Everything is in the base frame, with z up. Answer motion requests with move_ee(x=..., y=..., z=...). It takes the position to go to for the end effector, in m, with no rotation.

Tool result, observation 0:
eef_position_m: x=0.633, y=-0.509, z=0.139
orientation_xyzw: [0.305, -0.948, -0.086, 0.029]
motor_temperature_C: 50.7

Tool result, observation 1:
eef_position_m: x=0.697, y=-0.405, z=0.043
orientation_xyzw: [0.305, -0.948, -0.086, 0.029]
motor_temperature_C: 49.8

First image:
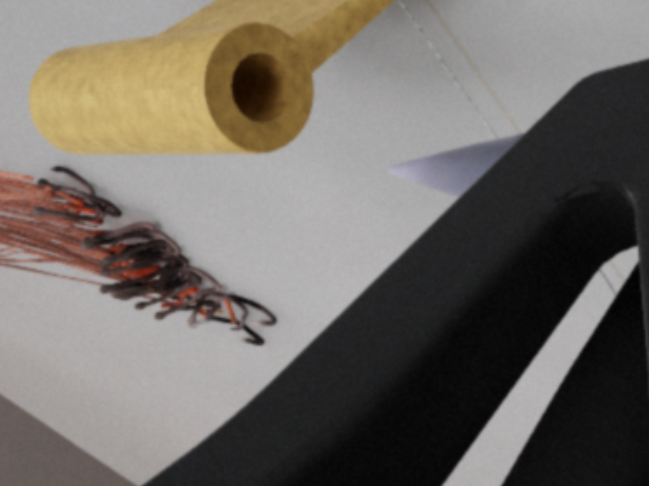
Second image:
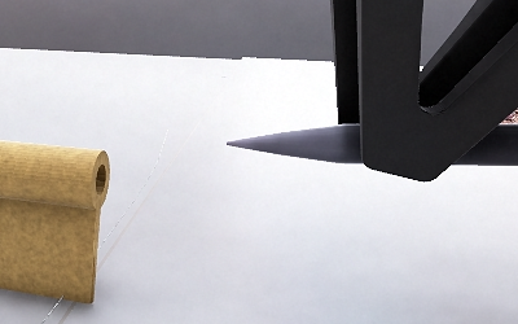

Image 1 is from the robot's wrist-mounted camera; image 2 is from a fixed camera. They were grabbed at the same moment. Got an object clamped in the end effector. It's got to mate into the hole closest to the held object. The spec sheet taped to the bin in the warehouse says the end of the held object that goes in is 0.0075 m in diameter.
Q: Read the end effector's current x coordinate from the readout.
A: 0.697

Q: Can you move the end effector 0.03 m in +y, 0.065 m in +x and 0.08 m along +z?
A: move_ee(x=0.762, y=-0.375, z=0.123)
